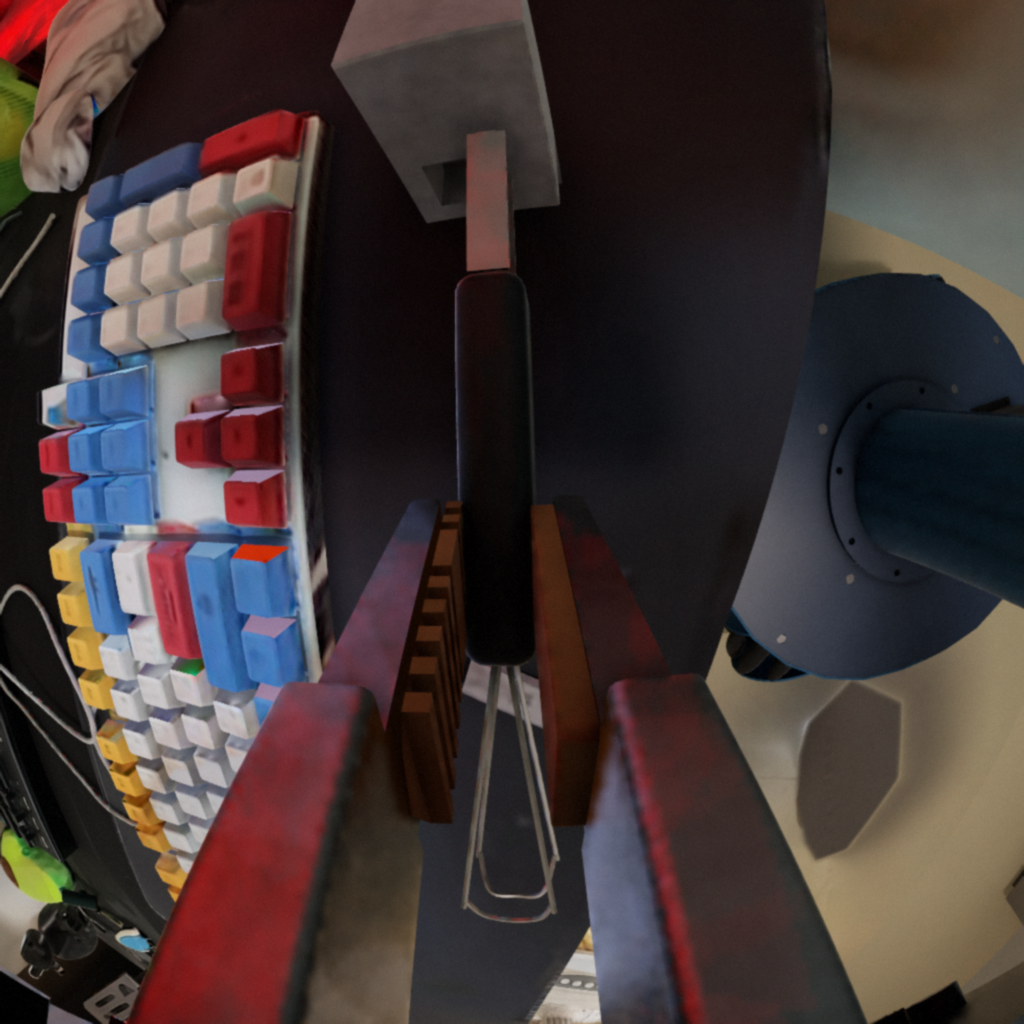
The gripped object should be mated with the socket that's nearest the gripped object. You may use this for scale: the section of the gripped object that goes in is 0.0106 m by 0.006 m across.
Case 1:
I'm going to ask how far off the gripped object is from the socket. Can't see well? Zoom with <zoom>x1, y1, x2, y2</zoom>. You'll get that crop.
<zoom>310, 0, 780, 470</zoom>
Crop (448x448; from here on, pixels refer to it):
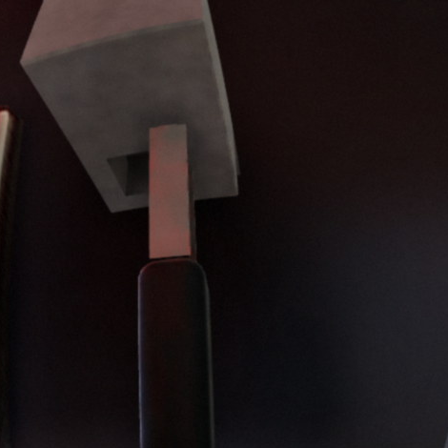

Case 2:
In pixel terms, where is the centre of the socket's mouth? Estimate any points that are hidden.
[136, 174]

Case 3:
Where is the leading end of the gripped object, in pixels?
[172, 142]

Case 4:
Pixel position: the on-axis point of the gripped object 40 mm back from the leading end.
[177, 352]

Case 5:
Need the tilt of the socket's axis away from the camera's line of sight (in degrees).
48.1°

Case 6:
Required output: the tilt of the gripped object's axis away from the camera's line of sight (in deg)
50.6°

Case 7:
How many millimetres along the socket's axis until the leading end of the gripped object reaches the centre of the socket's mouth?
7 mm

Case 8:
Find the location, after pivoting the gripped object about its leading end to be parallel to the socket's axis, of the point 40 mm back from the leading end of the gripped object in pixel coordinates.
[171, 342]

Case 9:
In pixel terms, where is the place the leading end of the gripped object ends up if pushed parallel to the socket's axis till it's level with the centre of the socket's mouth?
[172, 118]

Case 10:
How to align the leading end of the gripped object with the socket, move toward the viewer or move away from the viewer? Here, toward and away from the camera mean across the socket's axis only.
away

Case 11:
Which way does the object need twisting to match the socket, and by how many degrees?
Counterclockwise, 4.2°

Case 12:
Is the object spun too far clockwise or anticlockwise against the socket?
clockwise

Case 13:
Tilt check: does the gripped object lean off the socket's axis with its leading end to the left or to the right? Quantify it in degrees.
left, 1.5°

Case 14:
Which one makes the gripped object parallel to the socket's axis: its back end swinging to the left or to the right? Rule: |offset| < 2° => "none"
none

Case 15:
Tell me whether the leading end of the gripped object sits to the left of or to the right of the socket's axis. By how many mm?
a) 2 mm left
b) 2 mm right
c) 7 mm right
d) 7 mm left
c

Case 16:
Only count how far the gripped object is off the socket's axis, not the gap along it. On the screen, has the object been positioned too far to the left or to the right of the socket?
It has been positioned too far to the right.

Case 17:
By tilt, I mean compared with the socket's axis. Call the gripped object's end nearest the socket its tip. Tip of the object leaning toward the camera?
Yes

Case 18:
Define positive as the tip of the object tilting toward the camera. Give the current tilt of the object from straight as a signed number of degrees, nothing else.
6.3

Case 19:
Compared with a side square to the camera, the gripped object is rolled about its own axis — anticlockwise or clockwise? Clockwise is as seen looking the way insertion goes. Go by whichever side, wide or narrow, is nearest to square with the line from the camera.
anticlockwise
